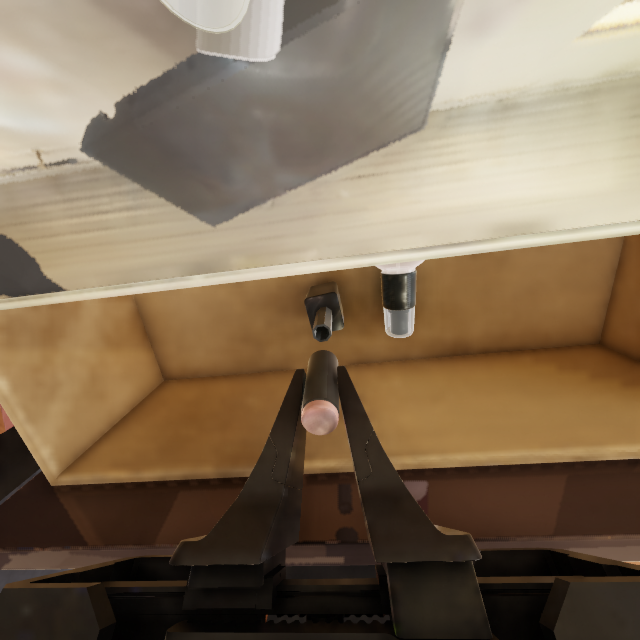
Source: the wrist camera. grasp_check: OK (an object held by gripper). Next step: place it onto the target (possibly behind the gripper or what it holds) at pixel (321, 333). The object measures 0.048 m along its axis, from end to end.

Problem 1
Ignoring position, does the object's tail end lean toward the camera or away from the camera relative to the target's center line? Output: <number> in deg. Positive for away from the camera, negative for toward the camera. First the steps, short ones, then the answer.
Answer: Leading end at x=323, y=363
30 mm back along its center line: x=321, y=395
If it were straight, that would be at x=320, y=394
The difference has a component of 0.8 px away from the camera
At about 1.82 px/mm, that's 0.8 / 1.82 = 0.4 mm
Its tail end leans asin(0.4 / 30) = 1° that way, so its leading end points toward the camera
Answer: 1
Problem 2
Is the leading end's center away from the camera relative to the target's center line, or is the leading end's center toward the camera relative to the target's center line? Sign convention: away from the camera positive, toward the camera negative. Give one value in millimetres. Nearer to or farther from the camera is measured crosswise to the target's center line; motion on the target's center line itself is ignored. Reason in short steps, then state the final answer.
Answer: Leading end at x=323, y=363, target at x=321, y=333
Gap along the axis ≈ 25.1 mm
Pushed straight on, it lands at x=324, y=344
Its miss has a component of 11.3 px away from the camera
Scale that way ≈ 1.4 px/mm
Offset = 11.3 / 1.4 = 8.1 mm
Answer: 8.1
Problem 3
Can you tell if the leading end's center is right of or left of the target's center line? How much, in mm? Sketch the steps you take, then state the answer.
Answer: Leading end at x=323, y=363, target at x=321, y=333
Gap along the axis ≈ 25.1 mm
Pushed straight on, it lands at x=324, y=344
Its miss has a component of 4.3 px right
Scale that way ≈ 1.52 px/mm
Offset = 4.3 / 1.52 = 2.8 mm
Answer: right, 2.8 mm
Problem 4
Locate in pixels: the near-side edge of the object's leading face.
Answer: x=324, y=350
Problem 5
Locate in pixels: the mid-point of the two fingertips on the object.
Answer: x=318, y=371
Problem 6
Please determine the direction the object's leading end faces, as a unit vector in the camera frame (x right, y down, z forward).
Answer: [0.04, -0.35, 0.94]
